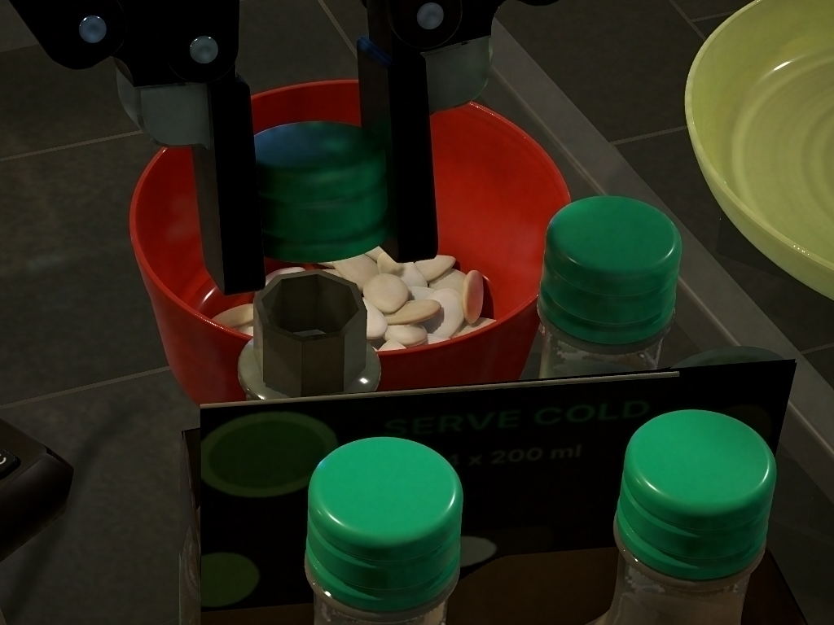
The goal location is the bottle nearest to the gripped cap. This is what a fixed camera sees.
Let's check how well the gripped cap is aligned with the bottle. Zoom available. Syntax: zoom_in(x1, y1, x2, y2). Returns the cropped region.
zoom_in(170, 80, 510, 420)
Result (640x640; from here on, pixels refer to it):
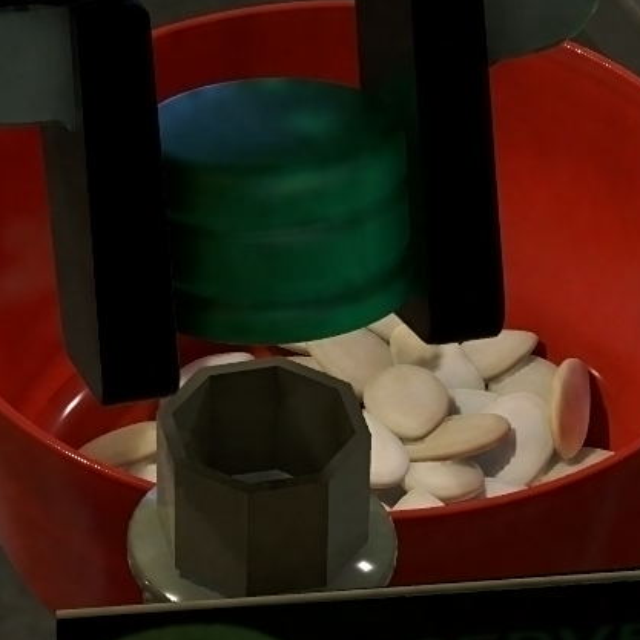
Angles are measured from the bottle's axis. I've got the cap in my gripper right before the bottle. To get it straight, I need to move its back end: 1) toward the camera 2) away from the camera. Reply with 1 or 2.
1
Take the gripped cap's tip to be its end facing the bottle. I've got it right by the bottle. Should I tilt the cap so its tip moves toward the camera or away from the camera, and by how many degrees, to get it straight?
Tip away from the camera, 15°
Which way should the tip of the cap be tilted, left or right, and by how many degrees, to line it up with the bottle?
Left, 5 degrees
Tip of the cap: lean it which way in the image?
Left
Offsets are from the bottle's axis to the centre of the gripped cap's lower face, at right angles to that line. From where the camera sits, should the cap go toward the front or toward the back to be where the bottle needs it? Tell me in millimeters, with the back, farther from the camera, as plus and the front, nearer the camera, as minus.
+3.7 mm
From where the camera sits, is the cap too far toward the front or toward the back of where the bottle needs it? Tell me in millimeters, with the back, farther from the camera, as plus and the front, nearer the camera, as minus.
-3.7 mm
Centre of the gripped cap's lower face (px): [276, 292]
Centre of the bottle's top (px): [263, 422]
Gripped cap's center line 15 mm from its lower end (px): [265, 142]
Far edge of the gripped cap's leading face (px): [280, 237]
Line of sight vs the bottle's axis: 50 degrees
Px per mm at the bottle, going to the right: 10.4
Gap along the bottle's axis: 19.0 mm
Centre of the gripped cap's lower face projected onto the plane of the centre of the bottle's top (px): [273, 447]
